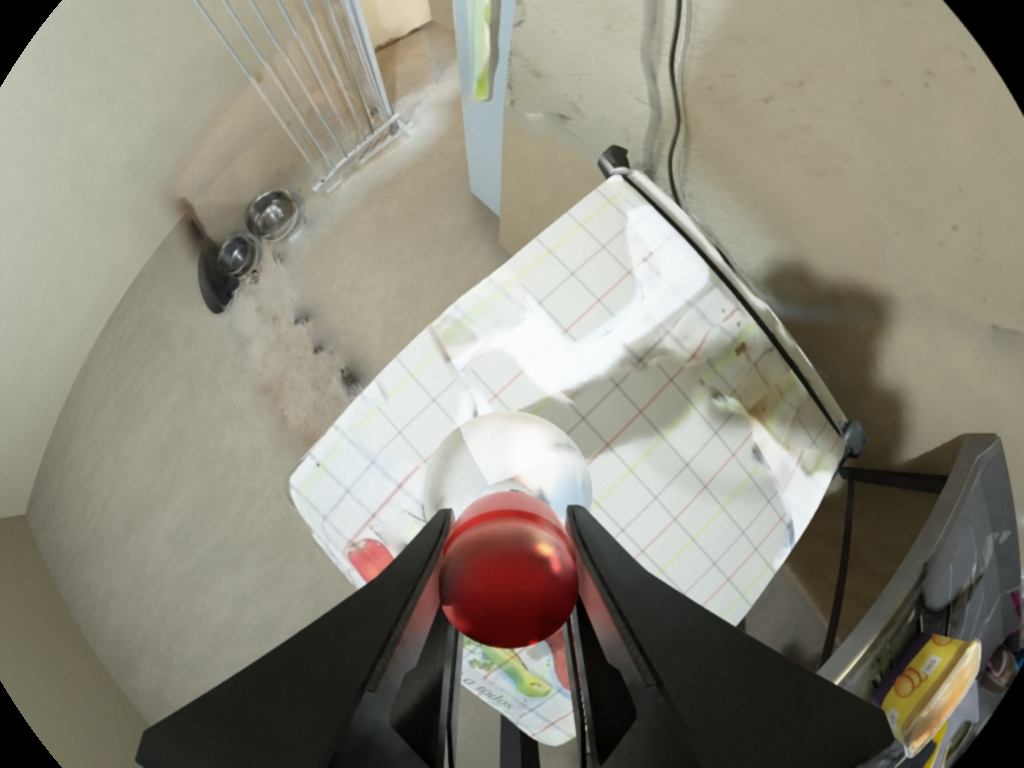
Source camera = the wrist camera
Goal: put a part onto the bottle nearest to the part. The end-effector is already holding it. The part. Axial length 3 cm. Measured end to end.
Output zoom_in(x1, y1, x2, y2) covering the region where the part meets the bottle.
zoom_in(430, 410, 640, 620)
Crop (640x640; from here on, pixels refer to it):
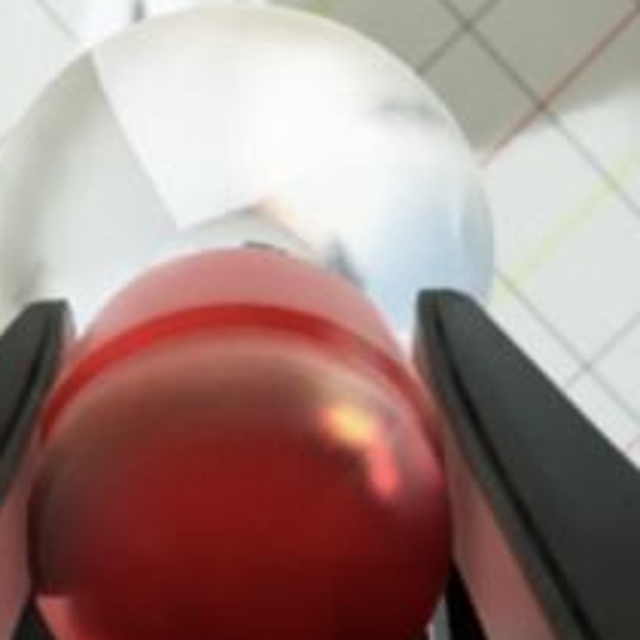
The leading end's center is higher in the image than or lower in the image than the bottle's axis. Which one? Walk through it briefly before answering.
Leading end at (240, 411), bottle at (236, 346)
Gap along the axis ≈ 26.5 mm
Pushed straight on, it lands at (239, 331)
Its miss has a component of 15.2 px up in the image
Scale that way ≈ 9.39 px/mm
Offset = 15.2 / 9.39 = 1.6 mm
Answer: higher
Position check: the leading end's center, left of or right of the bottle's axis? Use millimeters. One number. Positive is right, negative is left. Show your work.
Leading end at (240, 411), bottle at (236, 346)
Gap along the axis ≈ 26.5 mm
Pushed straight on, it lands at (239, 331)
Its miss has a component of 2.9 px right
Scale that way ≈ 9.9 px/mm
Offset = 2.9 / 9.9 = 0.3 mm
Answer: 0.3
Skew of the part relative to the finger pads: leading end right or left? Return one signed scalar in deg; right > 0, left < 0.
0
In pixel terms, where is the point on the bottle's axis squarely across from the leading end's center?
(236, 430)
